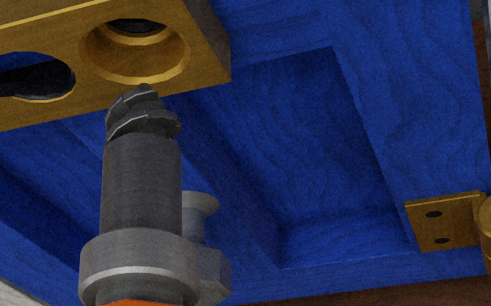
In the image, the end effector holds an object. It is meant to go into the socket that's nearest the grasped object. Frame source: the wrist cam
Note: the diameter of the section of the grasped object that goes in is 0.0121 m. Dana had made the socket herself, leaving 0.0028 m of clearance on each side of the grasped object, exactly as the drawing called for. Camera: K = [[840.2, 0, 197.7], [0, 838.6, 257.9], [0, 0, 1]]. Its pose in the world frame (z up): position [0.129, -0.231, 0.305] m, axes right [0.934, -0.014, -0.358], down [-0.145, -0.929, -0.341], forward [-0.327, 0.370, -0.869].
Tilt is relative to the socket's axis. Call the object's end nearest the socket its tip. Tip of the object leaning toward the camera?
No
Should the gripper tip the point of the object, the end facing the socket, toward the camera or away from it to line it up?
Toward the camera
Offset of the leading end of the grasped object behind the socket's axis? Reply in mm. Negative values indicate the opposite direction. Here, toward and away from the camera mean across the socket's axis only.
-9.5
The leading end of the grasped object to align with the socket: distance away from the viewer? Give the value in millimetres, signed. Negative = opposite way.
9.5
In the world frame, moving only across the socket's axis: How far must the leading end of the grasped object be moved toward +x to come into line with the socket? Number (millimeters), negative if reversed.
-5.7
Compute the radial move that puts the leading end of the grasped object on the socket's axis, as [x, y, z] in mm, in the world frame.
[-5.7, 0.1, -7.8]
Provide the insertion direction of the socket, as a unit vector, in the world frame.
[0.01, 1.00, 0.00]
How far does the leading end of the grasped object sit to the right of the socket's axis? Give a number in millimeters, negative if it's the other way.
1.7
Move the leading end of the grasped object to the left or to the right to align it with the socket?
left
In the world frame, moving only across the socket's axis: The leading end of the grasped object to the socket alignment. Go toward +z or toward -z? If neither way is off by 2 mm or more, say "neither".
-z
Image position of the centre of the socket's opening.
(134, 51)
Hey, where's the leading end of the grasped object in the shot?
(144, 86)
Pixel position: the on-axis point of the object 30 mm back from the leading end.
(140, 247)
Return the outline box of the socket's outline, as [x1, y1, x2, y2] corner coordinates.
[83, 20, 185, 80]
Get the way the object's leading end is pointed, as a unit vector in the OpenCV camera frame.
[-0.01, -0.87, 0.48]
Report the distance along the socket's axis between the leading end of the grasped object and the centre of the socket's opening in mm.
13.2 mm
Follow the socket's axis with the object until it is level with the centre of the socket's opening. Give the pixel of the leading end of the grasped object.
(145, 18)
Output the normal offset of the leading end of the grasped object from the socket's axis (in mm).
9.6 mm
